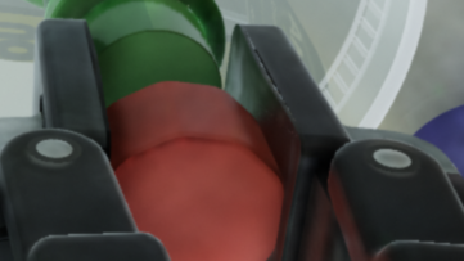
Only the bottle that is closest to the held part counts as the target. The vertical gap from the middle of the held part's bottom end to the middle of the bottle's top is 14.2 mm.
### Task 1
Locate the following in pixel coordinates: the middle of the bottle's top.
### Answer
(150, 95)

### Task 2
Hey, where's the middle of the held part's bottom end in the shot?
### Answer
(172, 160)

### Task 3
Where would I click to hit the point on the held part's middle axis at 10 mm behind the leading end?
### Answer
(185, 201)

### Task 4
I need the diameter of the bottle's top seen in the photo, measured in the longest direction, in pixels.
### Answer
145

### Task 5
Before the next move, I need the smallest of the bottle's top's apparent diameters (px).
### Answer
125

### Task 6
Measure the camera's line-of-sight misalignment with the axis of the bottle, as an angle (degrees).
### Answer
30

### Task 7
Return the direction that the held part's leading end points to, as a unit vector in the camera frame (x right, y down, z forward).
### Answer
[-0.01, -0.40, 0.92]

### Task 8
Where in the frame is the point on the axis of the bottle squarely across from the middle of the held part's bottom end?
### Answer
(168, 147)

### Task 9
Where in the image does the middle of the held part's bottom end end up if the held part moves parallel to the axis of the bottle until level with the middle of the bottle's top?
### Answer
(154, 107)

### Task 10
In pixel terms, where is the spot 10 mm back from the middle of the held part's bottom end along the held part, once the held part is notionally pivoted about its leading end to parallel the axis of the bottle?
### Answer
(186, 202)

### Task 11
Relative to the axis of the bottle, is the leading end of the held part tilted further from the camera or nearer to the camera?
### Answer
Further

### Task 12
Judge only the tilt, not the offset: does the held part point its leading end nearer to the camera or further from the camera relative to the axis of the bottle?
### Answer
Further

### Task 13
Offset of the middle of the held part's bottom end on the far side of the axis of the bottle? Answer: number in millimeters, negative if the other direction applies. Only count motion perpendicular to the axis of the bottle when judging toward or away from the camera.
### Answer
2.1

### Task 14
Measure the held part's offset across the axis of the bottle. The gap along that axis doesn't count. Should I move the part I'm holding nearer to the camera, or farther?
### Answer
I should move it nearer.
